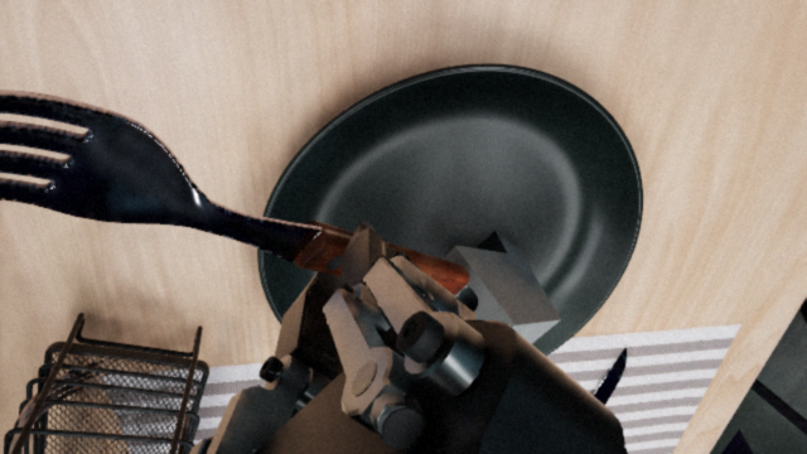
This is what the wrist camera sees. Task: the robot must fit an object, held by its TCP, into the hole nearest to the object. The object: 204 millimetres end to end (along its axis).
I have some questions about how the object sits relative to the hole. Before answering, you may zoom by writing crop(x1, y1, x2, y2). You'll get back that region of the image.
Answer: crop(390, 190, 560, 360)
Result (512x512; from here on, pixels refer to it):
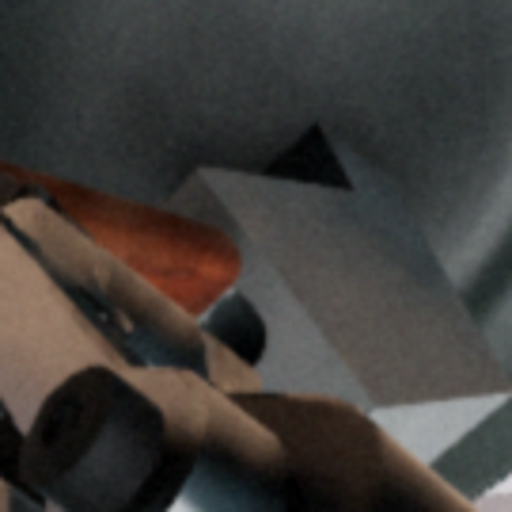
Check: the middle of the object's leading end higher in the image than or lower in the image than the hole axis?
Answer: higher
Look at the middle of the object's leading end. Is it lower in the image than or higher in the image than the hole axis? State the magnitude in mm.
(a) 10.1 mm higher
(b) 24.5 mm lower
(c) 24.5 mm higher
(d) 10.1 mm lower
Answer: a
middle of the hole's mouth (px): (205, 348)
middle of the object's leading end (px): (194, 279)
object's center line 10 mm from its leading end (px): (163, 270)
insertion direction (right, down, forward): [0.55, 0.10, 0.83]
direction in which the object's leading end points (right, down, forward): [0.52, 0.20, 0.83]
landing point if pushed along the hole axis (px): (205, 279)
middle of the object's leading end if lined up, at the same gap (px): (194, 349)
